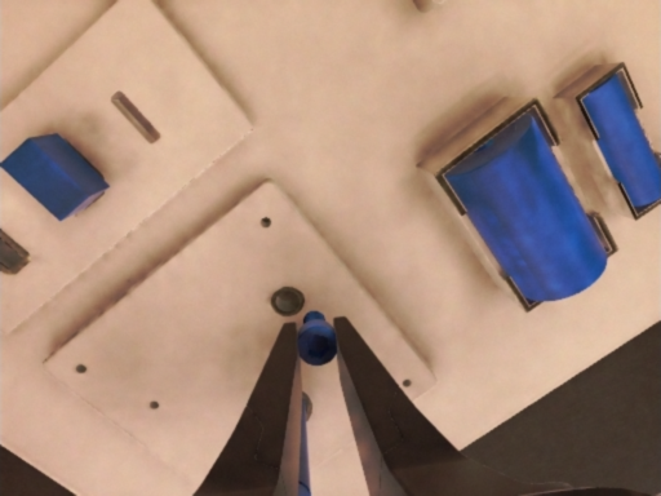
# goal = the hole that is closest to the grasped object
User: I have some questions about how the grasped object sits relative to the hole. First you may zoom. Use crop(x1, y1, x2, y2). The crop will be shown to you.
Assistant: crop(230, 270, 360, 400)
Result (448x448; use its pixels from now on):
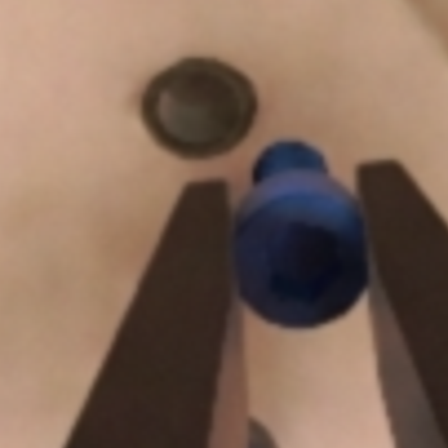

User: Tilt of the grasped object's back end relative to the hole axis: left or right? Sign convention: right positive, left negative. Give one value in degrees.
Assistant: 0

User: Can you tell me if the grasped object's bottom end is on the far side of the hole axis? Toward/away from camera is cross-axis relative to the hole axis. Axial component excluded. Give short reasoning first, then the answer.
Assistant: Leading end at [290, 175], hole at [199, 109]
Gap along the axis ≈ 3.4 mm
Pushed straight in, it lands at [288, 160]
Its miss has a component of 57.6 px away from the camera
Scale that way ≈ 8.12 px/mm
Offset = 57.6 / 8.12 = 7.1 mm
Answer: Yes

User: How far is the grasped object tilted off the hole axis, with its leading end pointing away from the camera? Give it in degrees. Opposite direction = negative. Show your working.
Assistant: If it were straight, the grasped object would be seen about 30° from end-on
It's seen about 16° from end-on
Its back end leans 30 - 16 = 14° towards the camera, so its leading end points away from the camera
Answer: 14

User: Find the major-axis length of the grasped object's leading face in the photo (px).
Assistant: 76

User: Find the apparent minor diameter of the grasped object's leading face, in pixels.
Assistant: 73

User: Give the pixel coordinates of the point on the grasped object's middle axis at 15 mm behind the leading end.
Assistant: [296, 216]

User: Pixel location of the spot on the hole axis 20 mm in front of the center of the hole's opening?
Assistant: [200, 204]

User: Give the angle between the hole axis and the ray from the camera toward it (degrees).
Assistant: 27

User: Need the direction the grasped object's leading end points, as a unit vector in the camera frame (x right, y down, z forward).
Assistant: [-0.08, -0.10, 0.99]
